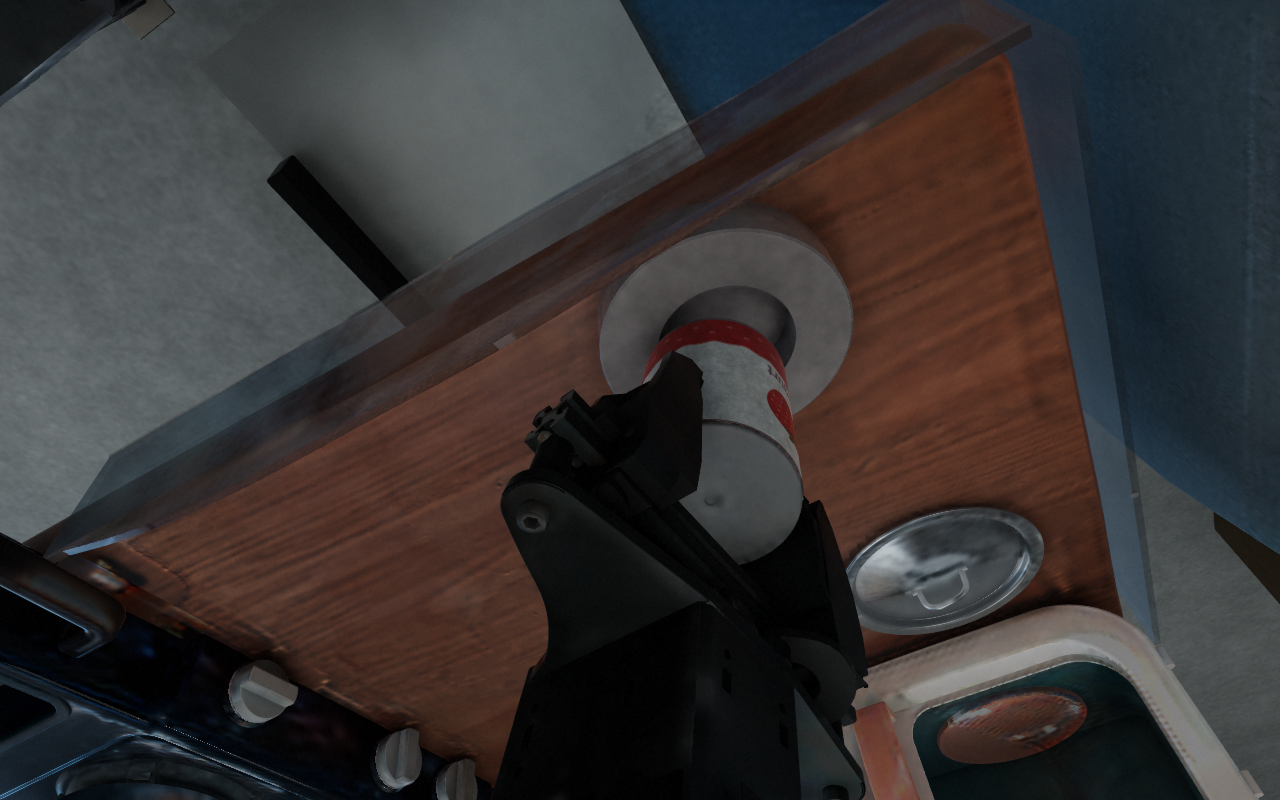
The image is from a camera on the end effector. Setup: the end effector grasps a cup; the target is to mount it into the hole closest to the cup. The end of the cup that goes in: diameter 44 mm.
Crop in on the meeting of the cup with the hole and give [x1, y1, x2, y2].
[540, 240, 940, 640]
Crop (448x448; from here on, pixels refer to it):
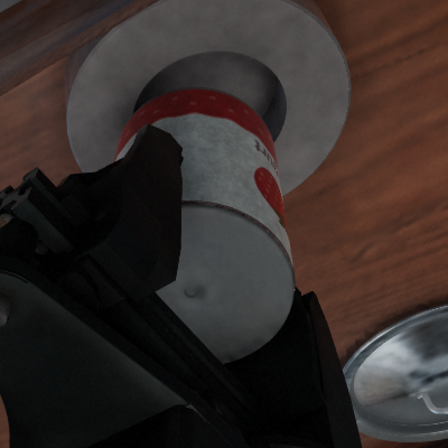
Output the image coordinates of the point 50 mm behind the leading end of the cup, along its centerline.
[192, 264]
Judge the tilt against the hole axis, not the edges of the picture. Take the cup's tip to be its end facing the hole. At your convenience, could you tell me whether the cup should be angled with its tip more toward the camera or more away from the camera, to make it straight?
Toward
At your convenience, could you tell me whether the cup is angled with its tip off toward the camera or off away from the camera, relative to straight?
Away
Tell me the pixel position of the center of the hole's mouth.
[209, 118]
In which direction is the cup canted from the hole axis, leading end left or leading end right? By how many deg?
right, 7.2 deg
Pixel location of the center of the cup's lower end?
[195, 157]
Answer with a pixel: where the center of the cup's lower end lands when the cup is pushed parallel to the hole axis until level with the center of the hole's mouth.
[187, 125]
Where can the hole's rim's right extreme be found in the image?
[286, 97]
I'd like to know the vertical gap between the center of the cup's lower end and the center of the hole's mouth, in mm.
15.0 mm
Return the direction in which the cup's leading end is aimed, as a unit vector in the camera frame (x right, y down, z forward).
[0.10, -0.51, 0.86]
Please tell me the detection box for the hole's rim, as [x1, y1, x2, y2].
[132, 51, 286, 178]
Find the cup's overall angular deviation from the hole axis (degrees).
13.6 deg
